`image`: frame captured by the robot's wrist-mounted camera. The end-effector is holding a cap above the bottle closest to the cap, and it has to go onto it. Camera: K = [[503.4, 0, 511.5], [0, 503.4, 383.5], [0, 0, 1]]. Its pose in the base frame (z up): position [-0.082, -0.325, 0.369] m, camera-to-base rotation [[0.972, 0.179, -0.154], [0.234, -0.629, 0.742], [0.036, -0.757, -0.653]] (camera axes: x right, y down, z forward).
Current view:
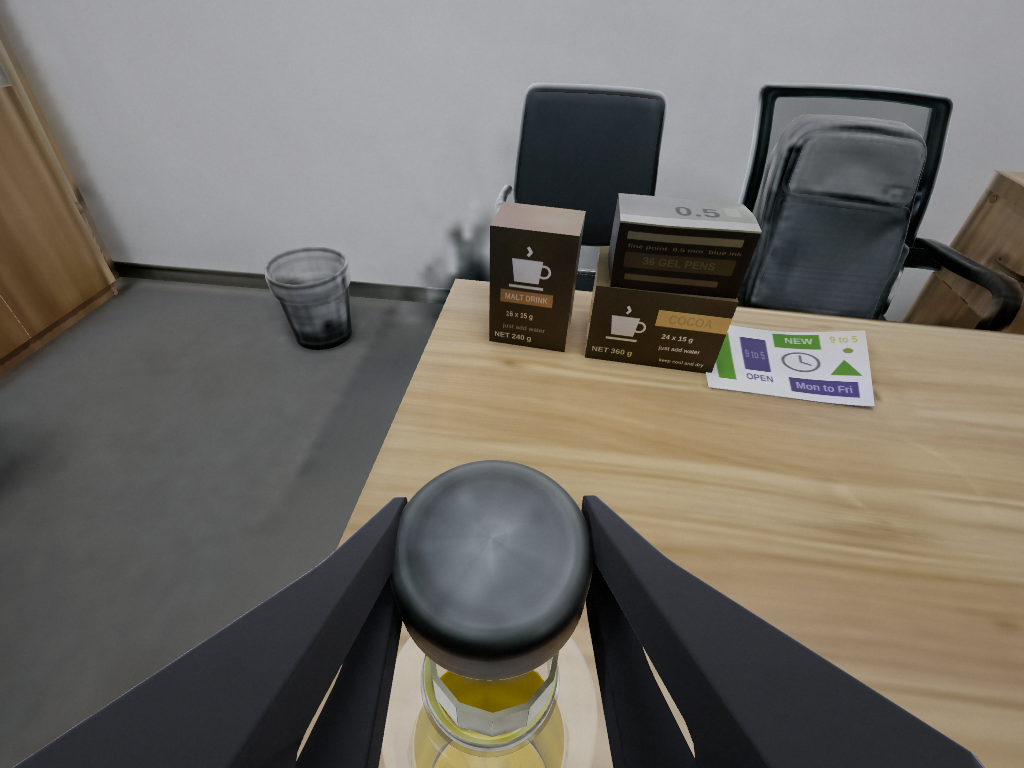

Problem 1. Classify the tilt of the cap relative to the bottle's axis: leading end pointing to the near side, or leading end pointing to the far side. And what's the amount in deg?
6 deg to the far side

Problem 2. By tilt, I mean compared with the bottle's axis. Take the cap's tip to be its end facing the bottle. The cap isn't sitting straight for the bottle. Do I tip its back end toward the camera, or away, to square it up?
Away

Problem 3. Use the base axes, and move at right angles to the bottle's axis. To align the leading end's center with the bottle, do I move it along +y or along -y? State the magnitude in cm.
0.0 cm

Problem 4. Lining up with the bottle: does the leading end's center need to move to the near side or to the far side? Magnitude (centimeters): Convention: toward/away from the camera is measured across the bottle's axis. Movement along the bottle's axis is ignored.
0.0 cm

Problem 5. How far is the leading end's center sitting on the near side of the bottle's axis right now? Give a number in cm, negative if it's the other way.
0.0

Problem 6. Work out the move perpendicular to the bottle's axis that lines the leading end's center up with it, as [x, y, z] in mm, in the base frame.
[0.8, 0.3, 0.0]

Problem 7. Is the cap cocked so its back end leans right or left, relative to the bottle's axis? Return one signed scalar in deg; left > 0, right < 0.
1

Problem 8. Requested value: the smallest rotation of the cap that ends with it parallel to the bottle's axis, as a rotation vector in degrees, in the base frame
[-6, 0, 0]

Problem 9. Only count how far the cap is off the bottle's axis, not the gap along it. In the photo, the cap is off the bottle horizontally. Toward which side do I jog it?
The right side

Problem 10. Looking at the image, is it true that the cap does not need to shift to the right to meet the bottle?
No

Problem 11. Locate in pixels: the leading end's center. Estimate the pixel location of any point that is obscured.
[492, 575]

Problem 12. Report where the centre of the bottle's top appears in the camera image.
[494, 642]

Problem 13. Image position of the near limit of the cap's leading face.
[489, 681]

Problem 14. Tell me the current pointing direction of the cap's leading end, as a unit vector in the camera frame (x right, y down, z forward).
[-0.02, 0.69, 0.73]

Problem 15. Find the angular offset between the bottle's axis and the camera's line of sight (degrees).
22

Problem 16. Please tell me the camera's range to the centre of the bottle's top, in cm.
15.3 cm

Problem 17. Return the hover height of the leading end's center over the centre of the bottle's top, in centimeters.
3.6

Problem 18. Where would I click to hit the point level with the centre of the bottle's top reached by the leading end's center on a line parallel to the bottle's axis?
[490, 642]

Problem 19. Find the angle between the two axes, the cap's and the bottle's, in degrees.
6
